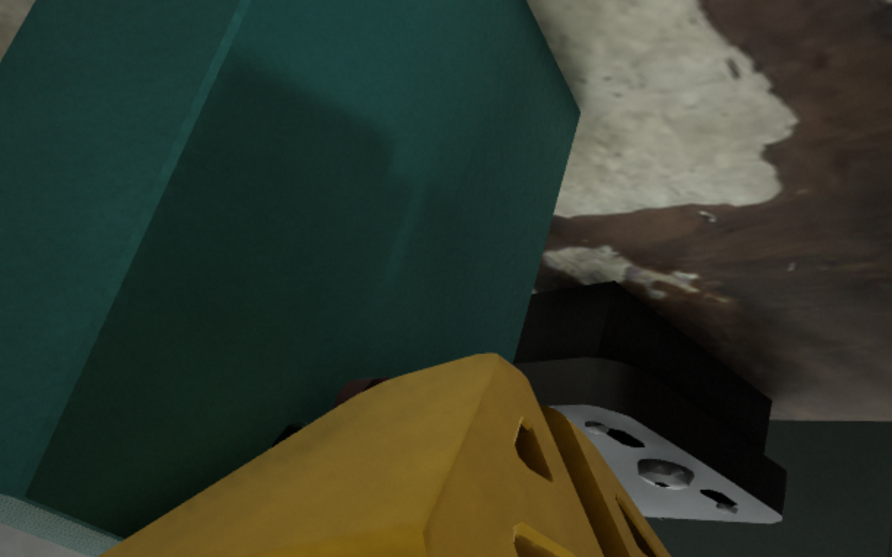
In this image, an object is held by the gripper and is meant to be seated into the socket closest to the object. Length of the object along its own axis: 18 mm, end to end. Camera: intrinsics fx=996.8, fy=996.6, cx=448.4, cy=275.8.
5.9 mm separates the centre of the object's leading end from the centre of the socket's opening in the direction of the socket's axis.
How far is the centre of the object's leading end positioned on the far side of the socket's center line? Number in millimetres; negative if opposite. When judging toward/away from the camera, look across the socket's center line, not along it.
0.8
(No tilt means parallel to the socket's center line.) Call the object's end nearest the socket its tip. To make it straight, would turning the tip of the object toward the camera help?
Yes
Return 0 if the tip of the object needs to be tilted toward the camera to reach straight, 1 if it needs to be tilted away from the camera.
0
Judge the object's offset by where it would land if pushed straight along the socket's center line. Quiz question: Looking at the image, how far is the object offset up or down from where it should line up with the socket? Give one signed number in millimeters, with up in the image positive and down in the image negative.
+5.9 mm
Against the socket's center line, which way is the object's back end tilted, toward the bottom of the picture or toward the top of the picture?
Up
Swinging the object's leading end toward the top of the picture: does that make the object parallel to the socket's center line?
Yes
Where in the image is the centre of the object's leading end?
[360, 421]
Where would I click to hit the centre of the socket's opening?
[295, 472]
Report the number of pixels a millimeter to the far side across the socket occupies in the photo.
6.0
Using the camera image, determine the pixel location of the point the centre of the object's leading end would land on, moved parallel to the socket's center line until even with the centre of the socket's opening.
[311, 414]
